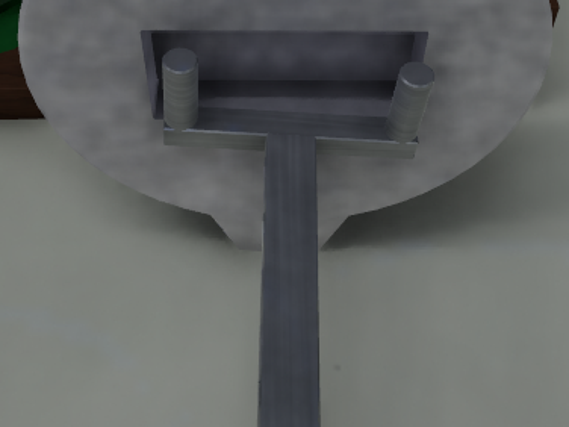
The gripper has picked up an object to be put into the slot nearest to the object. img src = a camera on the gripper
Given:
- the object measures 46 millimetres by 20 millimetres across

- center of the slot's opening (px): [282, 77]
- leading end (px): [293, 92]
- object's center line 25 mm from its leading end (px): [293, 208]
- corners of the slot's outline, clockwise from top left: [139, 30], [429, 31], [411, 120], [152, 119]
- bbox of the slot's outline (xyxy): [139, 30, 429, 120]
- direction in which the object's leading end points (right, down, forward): [0.03, -0.80, 0.60]
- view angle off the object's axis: 48.4°
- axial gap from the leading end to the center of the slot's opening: 3.6 mm
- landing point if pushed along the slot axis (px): [293, 77]
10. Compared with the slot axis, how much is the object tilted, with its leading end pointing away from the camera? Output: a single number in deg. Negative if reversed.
-0.5
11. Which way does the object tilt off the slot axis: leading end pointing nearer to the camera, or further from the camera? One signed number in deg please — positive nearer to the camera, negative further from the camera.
+0.5
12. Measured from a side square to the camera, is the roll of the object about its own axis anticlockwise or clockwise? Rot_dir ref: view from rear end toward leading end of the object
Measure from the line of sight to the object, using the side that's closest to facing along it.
clockwise
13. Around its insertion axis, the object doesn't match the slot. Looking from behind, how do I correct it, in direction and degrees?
Counter-clockwise by 3.6°
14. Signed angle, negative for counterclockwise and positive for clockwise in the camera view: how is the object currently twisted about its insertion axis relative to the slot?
3.6°
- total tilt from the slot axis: 1.0°
